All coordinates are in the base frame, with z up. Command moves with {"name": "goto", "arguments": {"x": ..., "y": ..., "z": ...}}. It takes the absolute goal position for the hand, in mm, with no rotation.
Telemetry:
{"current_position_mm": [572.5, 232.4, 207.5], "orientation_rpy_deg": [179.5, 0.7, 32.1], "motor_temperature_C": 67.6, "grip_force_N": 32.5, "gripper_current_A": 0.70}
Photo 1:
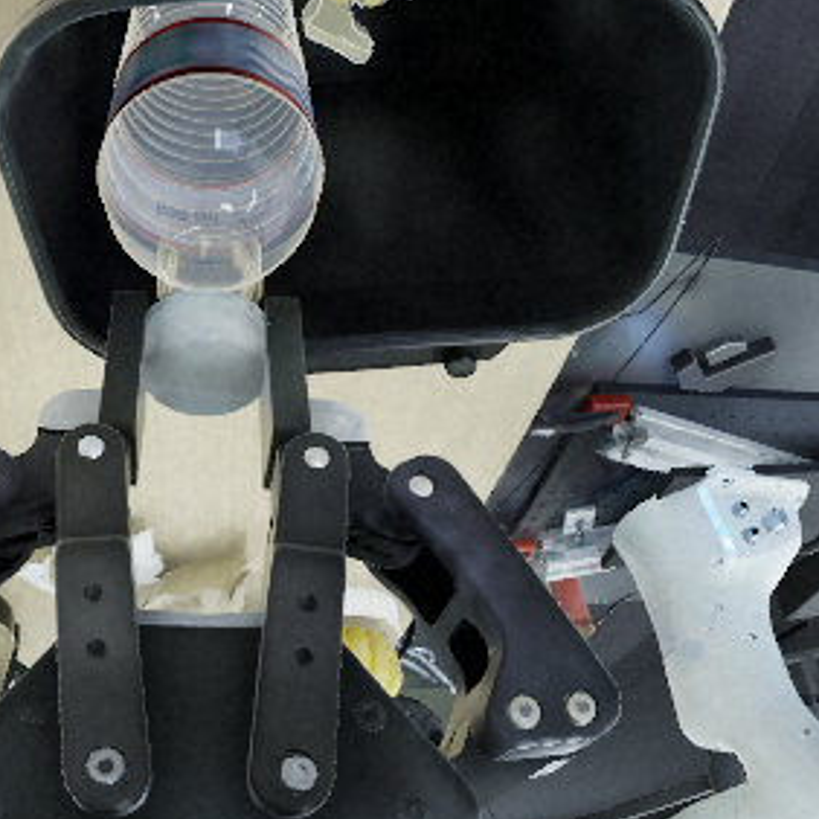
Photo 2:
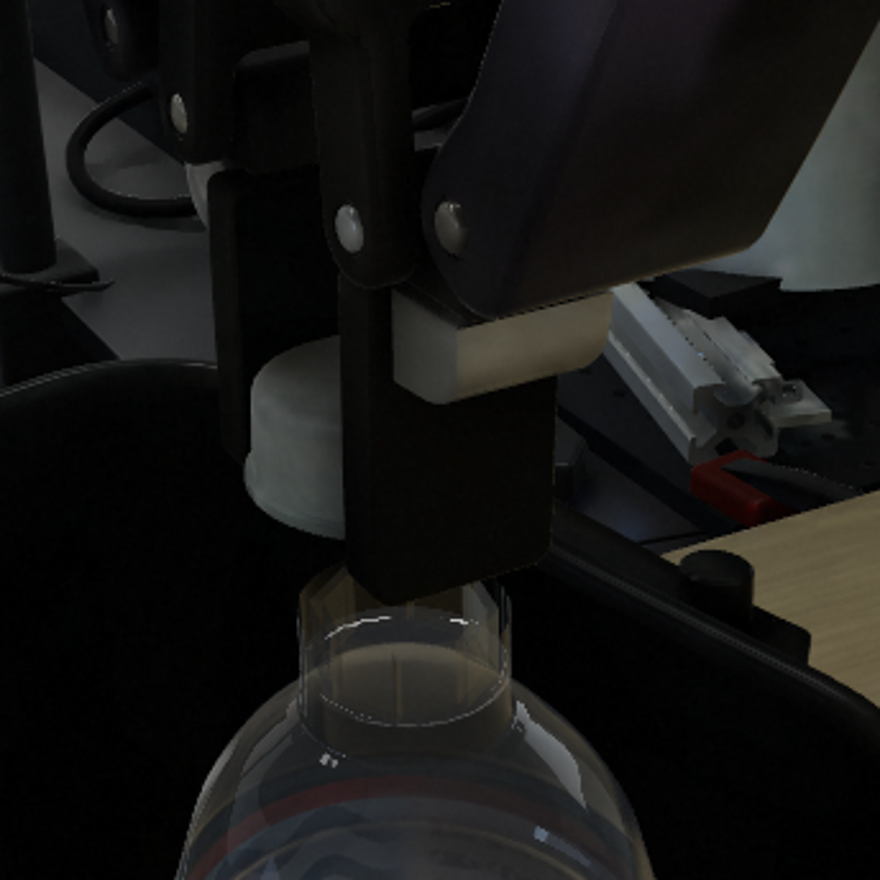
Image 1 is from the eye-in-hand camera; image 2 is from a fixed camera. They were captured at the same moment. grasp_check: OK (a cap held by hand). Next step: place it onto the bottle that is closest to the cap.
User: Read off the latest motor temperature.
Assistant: 67.6 C

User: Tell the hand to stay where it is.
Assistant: {"name": "goto", "arguments": {"x": 572.5, "y": 232.4, "z": 207.5}}

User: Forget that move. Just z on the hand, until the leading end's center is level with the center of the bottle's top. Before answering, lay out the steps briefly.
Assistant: Now at [572.5, 232.4, 207.5]
Move by [0.0, 0.0, -19.3]
x: 572.5 + 0.0 = 572.5
y: 232.4 + 0.0 = 232.4
z: 207.5 - 19.3 = 188.2
Answer: {"name": "goto", "arguments": {"x": 572.5, "y": 232.4, "z": 188.2}}
